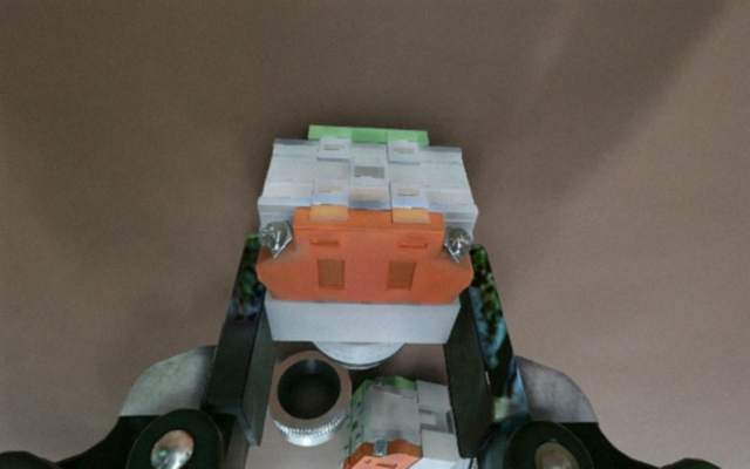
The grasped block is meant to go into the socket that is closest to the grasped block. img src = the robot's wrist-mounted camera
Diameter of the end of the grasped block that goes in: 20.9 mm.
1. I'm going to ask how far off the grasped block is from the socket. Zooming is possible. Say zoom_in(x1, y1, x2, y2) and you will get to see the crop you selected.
zoom_in(80, 29, 520, 469)
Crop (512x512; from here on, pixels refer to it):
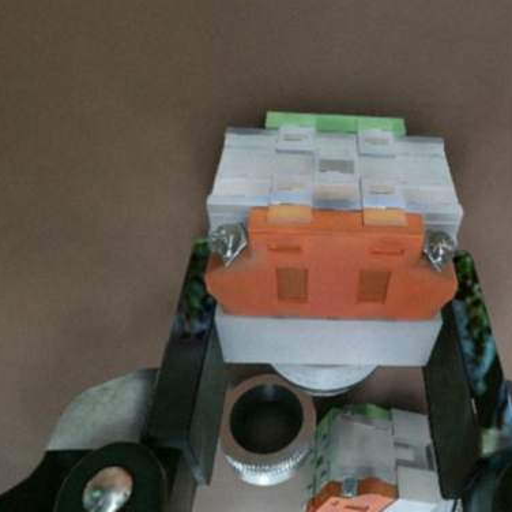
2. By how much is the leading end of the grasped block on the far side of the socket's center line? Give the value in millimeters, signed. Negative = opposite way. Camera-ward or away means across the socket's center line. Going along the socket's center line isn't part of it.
-4
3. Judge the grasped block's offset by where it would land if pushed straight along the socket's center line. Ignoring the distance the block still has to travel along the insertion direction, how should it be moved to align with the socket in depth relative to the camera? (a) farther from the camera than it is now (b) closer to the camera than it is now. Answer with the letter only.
a
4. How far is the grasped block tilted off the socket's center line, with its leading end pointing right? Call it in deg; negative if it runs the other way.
0
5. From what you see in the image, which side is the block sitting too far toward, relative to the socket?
The right
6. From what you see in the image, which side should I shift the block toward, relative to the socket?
The left
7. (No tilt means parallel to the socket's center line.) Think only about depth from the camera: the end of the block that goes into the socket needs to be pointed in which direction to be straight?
Toward the camera
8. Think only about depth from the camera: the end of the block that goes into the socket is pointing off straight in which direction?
Away from the camera
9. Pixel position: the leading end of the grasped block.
(322, 354)
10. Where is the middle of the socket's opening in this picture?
(266, 417)
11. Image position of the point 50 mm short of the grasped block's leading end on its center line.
(334, 191)
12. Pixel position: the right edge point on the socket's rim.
(303, 414)
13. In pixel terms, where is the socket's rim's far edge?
(267, 383)
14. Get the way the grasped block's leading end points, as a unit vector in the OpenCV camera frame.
[-0.07, 0.69, 0.72]
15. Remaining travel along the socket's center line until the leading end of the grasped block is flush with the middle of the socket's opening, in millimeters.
38 mm
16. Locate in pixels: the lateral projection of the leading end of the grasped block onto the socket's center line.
(259, 341)
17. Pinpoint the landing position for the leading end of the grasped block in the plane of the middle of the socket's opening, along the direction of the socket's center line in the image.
(318, 428)
